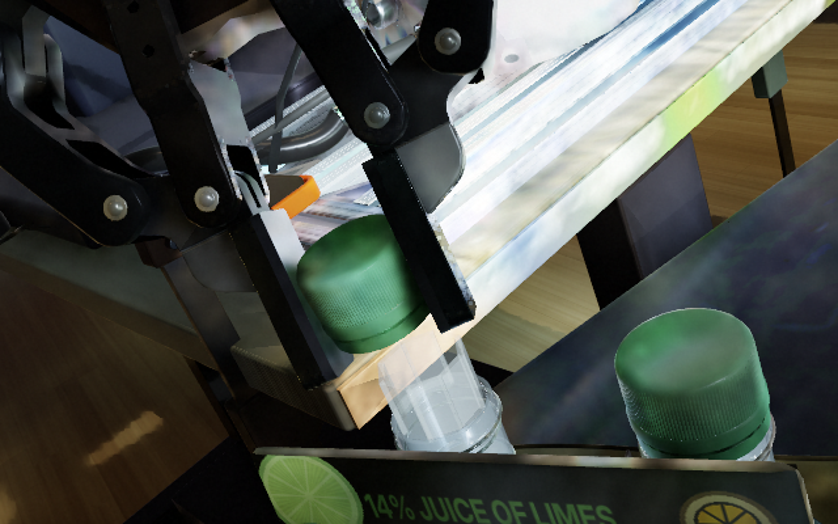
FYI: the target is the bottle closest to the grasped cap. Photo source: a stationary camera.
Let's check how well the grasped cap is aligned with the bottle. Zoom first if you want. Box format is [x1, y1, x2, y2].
[280, 180, 520, 420]
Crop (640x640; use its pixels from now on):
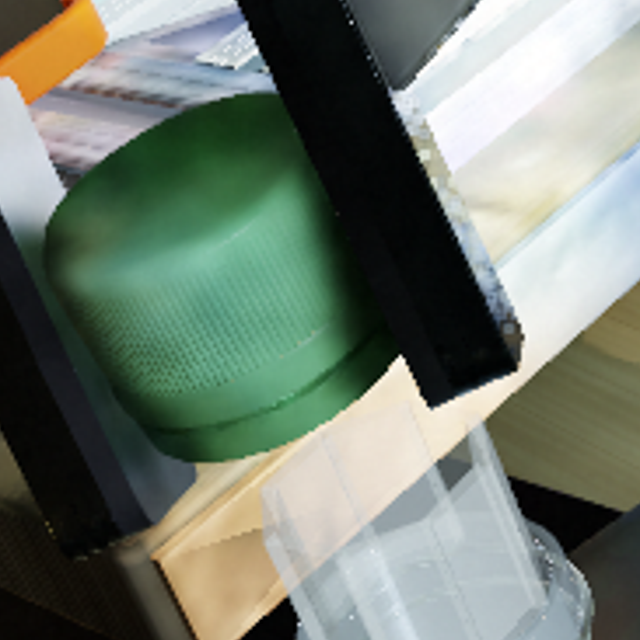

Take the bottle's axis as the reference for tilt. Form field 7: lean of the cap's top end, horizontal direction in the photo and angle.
Left, 6°

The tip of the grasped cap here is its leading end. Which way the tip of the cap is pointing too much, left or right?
It points too much to the right.

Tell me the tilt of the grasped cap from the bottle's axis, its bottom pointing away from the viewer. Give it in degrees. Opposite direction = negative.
1
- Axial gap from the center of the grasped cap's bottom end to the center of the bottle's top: 10 mm
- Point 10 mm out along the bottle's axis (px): x=330, y=379
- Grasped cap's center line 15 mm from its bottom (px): x=194, y=217

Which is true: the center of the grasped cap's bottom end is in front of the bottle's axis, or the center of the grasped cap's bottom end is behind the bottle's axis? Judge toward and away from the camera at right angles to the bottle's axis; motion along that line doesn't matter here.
Behind

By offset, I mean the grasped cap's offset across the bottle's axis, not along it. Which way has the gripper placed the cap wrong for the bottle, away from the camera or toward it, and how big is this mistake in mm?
Away from the camera, 6 mm.
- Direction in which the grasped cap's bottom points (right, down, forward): [0.43, 0.77, 0.47]
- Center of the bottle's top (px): x=373, y=476
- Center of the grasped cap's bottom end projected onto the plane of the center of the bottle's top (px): x=324, y=457
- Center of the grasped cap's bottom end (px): x=280, y=359
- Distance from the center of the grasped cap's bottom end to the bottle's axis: 6 mm
